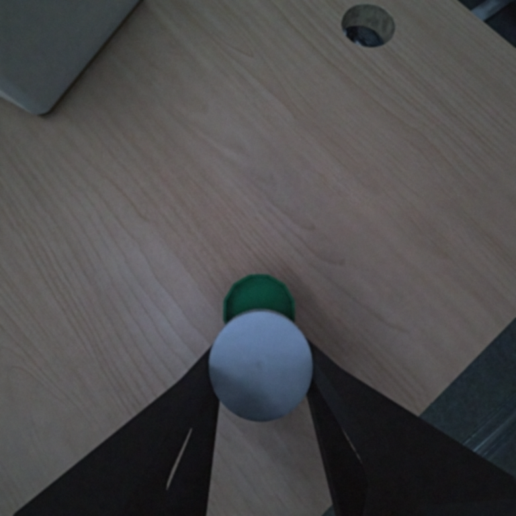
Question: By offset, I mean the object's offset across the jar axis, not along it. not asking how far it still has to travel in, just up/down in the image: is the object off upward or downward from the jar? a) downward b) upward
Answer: a
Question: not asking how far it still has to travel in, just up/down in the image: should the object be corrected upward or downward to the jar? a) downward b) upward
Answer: b
